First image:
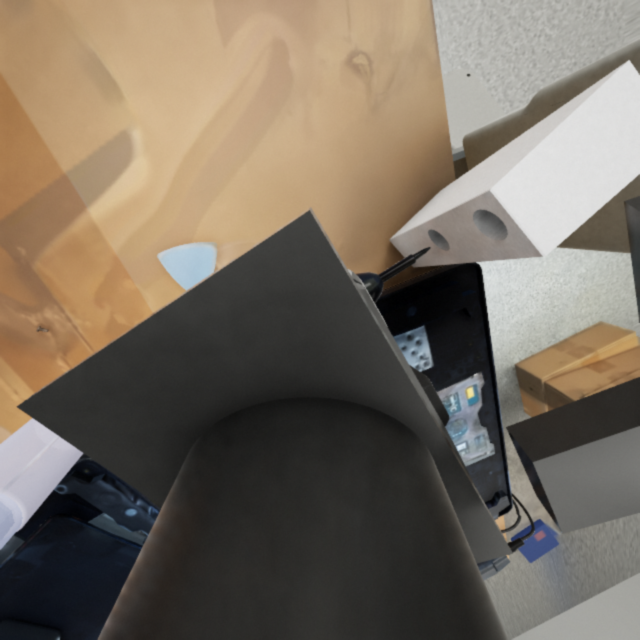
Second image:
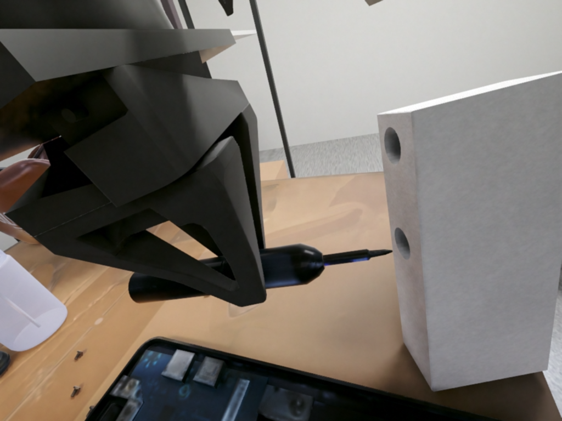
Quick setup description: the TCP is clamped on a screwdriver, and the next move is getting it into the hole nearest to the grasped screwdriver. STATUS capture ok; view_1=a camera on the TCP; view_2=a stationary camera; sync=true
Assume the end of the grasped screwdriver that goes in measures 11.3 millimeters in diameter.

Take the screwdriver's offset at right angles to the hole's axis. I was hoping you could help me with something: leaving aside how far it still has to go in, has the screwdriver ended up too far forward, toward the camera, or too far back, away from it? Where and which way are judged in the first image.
back
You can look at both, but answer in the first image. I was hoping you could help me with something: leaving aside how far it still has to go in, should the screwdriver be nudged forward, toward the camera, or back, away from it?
forward
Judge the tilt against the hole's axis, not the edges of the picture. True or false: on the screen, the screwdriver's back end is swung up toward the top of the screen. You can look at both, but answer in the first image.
True
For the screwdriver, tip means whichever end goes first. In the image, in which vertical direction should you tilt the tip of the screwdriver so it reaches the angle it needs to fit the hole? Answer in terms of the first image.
Up
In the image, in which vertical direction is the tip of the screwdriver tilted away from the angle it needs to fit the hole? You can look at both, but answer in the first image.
Down
